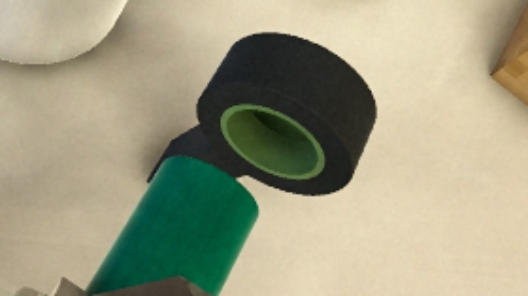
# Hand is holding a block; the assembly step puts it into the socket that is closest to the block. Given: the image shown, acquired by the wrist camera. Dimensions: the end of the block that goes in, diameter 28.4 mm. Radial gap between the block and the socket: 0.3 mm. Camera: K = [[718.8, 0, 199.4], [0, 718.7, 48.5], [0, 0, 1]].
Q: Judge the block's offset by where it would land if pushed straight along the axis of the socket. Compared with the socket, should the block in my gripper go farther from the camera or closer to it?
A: It should go farther from the camera.
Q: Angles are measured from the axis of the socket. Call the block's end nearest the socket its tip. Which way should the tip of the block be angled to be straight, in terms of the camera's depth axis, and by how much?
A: Away from the camera, 3°
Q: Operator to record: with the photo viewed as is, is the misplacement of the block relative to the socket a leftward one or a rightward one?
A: Leftward
